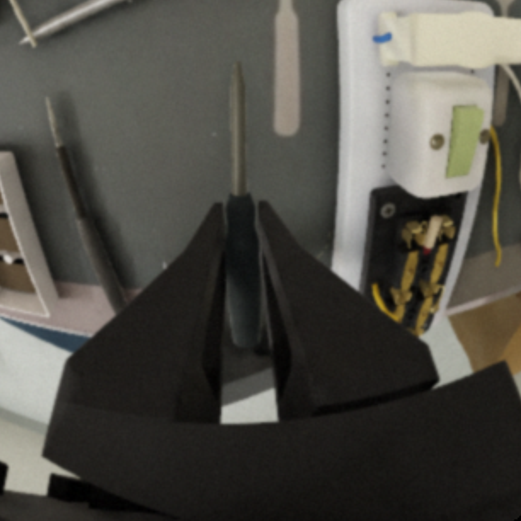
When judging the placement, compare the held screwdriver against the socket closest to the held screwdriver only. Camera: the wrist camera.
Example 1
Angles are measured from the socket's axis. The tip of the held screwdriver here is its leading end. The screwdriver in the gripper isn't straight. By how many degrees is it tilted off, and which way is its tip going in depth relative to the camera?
9°, tip toward the camera
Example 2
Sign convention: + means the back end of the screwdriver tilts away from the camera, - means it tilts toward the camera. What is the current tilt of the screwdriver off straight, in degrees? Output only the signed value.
+9
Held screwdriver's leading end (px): [246, 342]
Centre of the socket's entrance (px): [264, 343]
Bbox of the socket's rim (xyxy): [246, 330, 281, 356]
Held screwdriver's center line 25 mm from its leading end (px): [245, 293]
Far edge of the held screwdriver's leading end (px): [247, 335]
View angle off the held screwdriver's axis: 47°
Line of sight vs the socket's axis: 39°
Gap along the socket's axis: 0.8 mm
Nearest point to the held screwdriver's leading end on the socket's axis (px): [264, 341]
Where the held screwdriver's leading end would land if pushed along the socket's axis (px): [246, 343]
